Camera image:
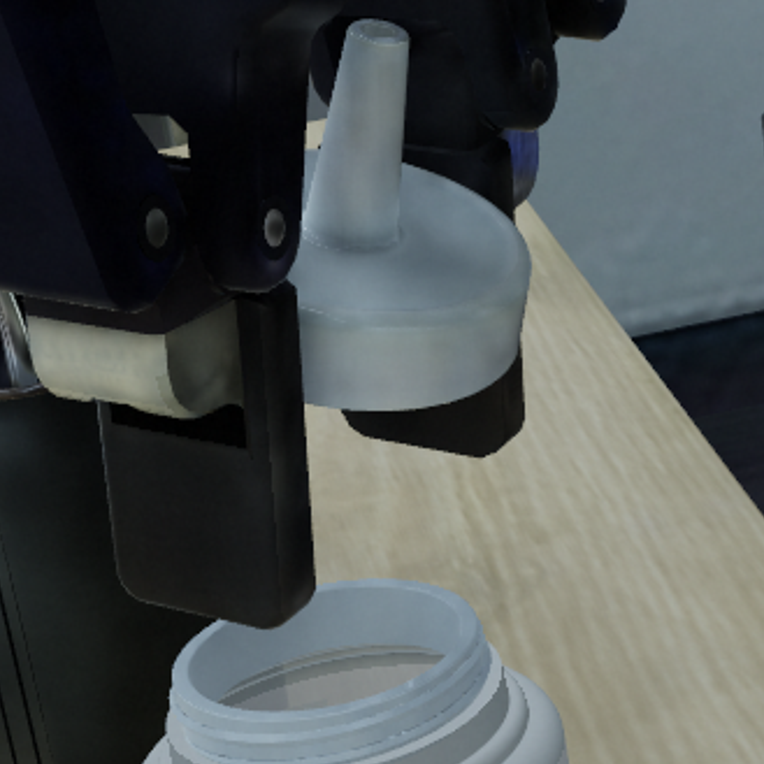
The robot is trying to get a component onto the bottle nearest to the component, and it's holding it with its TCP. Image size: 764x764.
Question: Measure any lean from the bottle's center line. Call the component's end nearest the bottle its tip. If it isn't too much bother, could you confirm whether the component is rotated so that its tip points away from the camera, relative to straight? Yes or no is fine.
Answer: Yes
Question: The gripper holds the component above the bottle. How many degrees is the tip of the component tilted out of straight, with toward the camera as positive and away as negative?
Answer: -12°
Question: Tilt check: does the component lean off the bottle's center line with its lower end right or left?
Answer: Left
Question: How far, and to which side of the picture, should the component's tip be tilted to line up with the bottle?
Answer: 16° to the right
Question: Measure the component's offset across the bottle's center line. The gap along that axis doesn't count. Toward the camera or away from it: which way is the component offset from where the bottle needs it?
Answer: Away
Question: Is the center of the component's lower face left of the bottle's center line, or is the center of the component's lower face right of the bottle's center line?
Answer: Right
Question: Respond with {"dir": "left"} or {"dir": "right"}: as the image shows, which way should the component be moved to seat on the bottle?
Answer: {"dir": "left"}
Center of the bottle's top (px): (324, 644)
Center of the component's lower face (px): (337, 316)
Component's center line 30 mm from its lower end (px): (375, 61)
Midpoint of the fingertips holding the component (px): (338, 526)
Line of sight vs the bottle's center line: 65°
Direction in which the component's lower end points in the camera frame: [-0.19, 0.84, 0.51]
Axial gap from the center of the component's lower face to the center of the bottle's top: 33.5 mm
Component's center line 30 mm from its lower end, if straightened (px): (287, 45)
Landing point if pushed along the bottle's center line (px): (388, 593)
